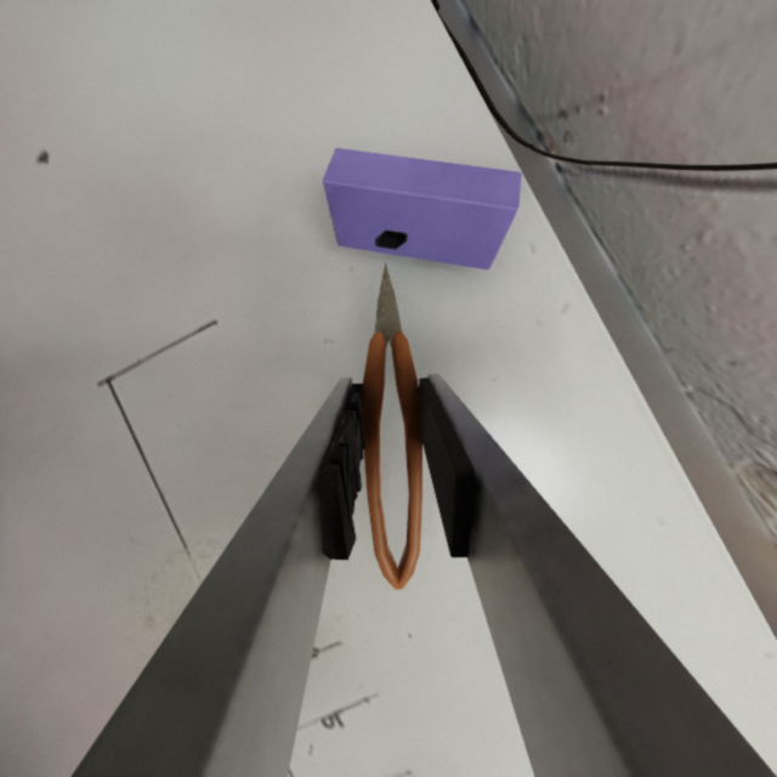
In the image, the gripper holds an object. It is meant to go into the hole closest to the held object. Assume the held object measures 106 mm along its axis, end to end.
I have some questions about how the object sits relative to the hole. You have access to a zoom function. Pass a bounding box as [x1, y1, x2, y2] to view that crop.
[320, 190, 460, 330]
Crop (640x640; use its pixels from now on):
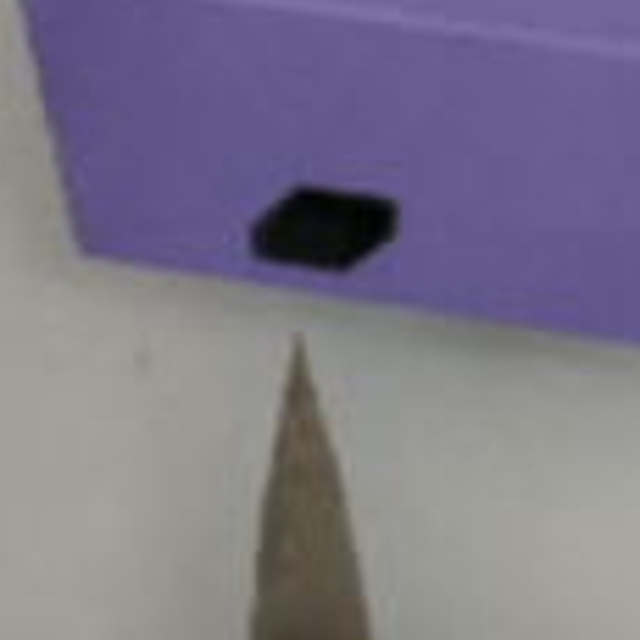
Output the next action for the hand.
Swing the object's rear end 16° left and 8° towards the camera, pivoting on its leading end. Then guide it straight in.
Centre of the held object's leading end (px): (296, 335)
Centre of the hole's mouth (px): (322, 230)
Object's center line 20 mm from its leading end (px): (307, 577)
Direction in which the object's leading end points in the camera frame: [-0.04, -0.99, 0.12]
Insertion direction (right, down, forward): [0.21, -0.93, 0.30]
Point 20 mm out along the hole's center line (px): (269, 424)
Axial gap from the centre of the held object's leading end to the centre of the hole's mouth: 12.5 mm
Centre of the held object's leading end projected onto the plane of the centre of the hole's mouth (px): (329, 216)
